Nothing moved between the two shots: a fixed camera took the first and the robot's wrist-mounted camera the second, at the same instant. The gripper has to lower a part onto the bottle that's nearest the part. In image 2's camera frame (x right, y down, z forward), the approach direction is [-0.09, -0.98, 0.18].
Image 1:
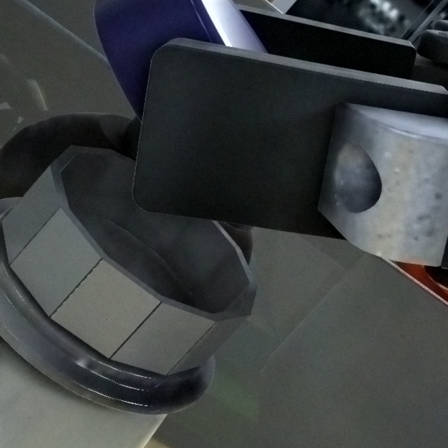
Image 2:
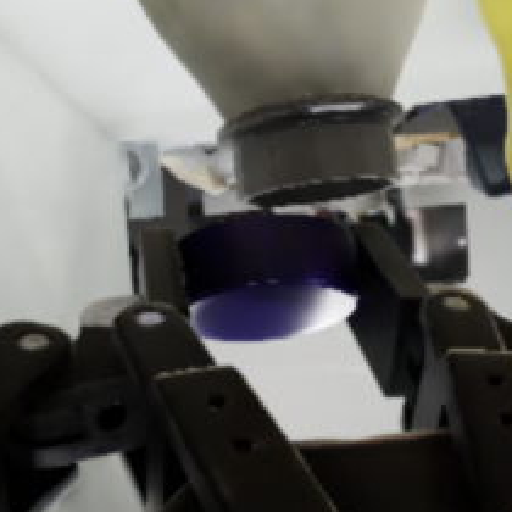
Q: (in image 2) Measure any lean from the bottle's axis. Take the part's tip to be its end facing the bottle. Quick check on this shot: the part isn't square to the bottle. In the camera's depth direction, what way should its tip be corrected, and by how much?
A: Toward the camera, 19°

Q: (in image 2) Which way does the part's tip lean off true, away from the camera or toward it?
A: Away

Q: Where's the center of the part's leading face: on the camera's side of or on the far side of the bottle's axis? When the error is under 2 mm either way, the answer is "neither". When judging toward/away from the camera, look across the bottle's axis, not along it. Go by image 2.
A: far side

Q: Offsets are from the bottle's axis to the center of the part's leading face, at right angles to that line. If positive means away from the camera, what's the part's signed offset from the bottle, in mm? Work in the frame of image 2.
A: +4.8 mm

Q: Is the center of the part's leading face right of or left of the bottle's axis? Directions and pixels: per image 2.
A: left

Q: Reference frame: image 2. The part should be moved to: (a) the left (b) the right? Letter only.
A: b

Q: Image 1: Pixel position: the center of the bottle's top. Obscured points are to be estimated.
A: (161, 229)

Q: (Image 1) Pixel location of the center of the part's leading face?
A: (178, 115)

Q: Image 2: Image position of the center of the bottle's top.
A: (319, 193)

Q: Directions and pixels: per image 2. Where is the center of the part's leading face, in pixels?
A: (260, 253)

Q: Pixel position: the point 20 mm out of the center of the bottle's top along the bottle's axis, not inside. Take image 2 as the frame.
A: (331, 289)

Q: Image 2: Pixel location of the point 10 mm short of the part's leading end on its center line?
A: (265, 297)

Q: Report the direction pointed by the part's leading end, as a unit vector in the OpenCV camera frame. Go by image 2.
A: [-0.03, -0.87, 0.48]

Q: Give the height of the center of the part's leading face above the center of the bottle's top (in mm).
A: 10.5 mm

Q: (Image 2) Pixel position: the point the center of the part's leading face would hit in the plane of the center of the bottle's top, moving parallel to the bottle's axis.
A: (255, 204)

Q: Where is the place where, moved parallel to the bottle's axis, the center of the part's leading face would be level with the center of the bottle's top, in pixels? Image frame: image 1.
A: (134, 166)

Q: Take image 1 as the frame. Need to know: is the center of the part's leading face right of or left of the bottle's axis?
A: left

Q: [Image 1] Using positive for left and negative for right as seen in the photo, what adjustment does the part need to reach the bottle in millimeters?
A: -8.8 mm
